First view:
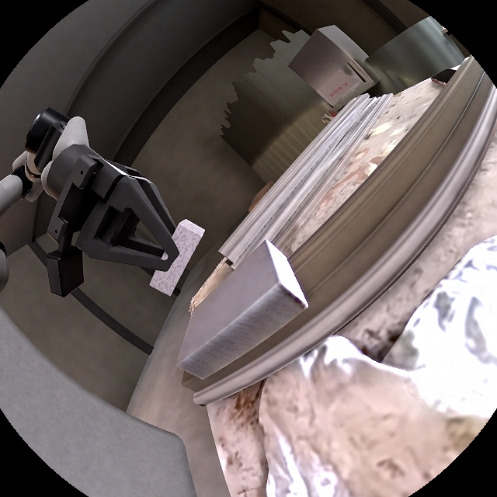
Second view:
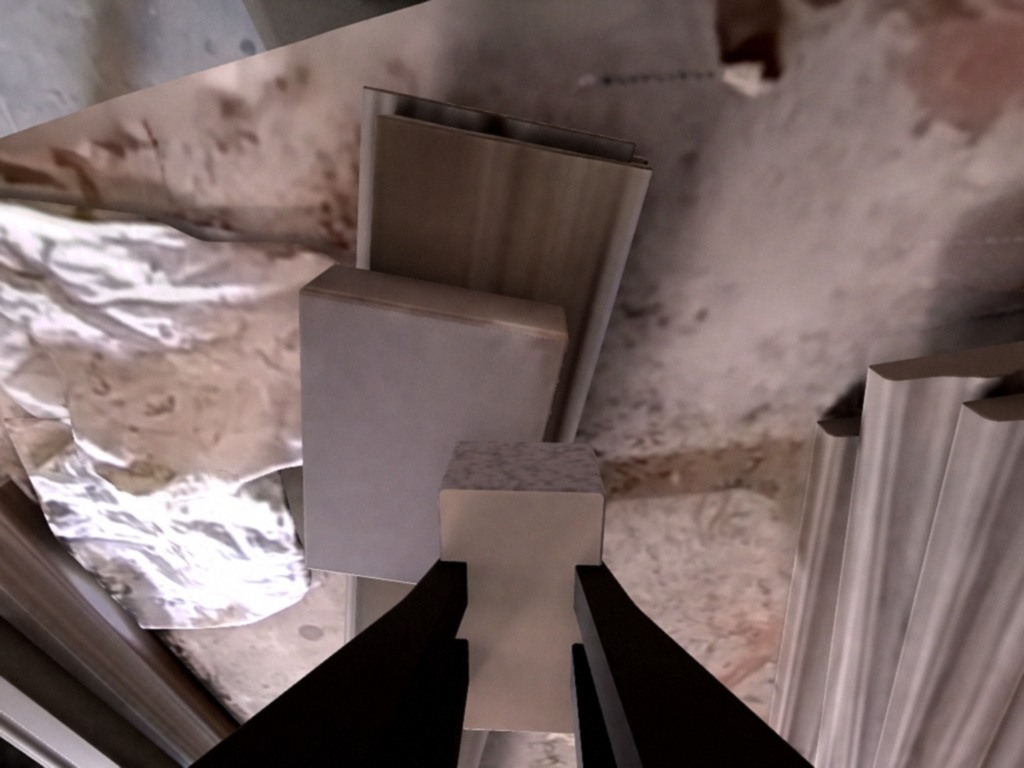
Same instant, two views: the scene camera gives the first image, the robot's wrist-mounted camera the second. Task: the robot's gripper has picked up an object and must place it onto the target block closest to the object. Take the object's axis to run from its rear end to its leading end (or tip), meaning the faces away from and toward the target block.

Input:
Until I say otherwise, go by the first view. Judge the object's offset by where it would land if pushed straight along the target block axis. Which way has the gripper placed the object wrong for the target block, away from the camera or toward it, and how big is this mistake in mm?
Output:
Away from the camera, 31 mm.

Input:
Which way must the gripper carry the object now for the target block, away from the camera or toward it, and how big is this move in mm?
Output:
Toward the camera, 31 mm.

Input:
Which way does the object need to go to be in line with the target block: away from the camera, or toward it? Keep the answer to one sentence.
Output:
It needs to go toward the camera.

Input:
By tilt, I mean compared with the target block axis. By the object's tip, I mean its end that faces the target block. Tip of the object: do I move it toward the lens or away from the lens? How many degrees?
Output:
Away from the lens, 4°

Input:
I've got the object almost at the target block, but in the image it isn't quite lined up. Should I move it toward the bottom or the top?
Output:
bottom

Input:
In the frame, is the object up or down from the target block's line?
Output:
It's up from the line in the frame.

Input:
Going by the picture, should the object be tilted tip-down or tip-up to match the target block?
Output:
tip-down

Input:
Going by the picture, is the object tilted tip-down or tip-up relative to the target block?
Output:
tip-up
